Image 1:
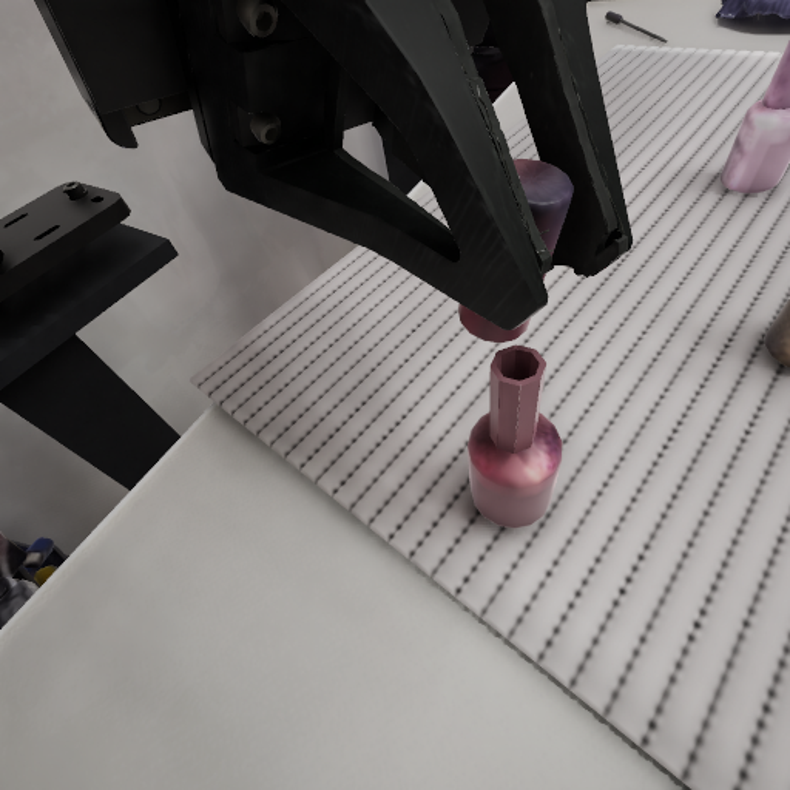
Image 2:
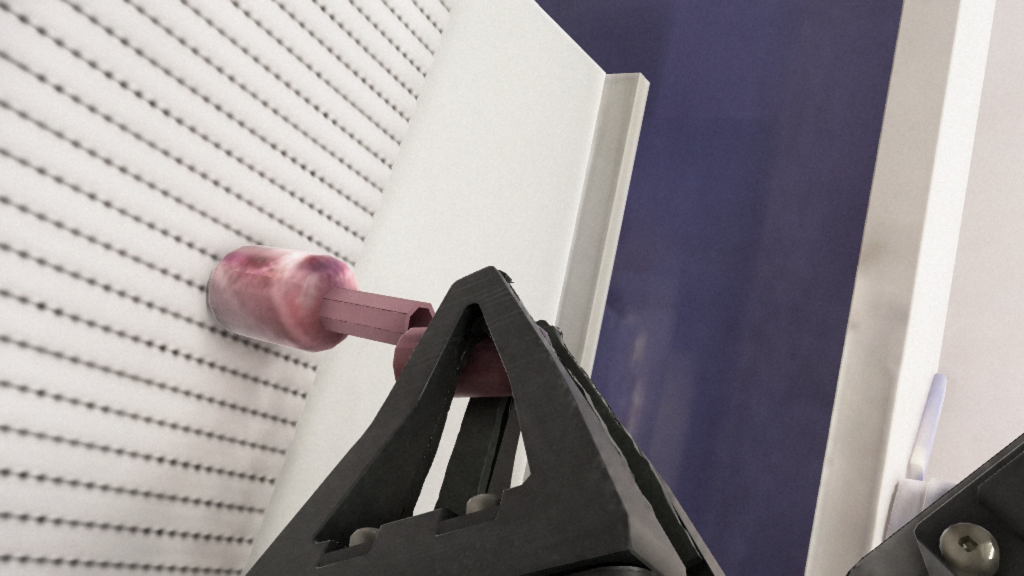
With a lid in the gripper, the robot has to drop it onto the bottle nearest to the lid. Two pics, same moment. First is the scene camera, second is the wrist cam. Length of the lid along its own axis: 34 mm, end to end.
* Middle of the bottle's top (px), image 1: [518, 364]
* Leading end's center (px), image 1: [492, 318]
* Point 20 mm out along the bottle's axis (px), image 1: [523, 295]
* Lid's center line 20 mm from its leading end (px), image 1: [512, 246]
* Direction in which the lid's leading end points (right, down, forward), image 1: [-0.01, 0.55, 0.84]
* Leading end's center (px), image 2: [414, 362]
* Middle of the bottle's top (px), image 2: [420, 325]
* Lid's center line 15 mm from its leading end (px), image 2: [466, 361]
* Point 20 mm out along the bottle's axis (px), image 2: [486, 338]
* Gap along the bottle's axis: 5.9 mm
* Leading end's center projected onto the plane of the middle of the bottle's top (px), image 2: [395, 358]
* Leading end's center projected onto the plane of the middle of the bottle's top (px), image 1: [492, 336]
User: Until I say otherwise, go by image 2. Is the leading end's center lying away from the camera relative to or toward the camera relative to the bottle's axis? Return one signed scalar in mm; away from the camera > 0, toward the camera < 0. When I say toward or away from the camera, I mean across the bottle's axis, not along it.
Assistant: -6.2
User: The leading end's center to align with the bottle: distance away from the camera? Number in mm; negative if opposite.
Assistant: 6.2
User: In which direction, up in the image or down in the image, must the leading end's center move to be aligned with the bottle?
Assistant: Up
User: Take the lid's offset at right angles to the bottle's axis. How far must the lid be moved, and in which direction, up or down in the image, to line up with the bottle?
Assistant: 8.9 mm up
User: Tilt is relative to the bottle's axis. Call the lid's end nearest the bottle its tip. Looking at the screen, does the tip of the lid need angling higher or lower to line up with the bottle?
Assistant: Higher
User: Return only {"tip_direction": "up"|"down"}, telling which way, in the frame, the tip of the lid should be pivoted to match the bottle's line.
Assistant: {"tip_direction": "up"}
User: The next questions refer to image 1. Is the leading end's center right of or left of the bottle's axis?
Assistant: Left
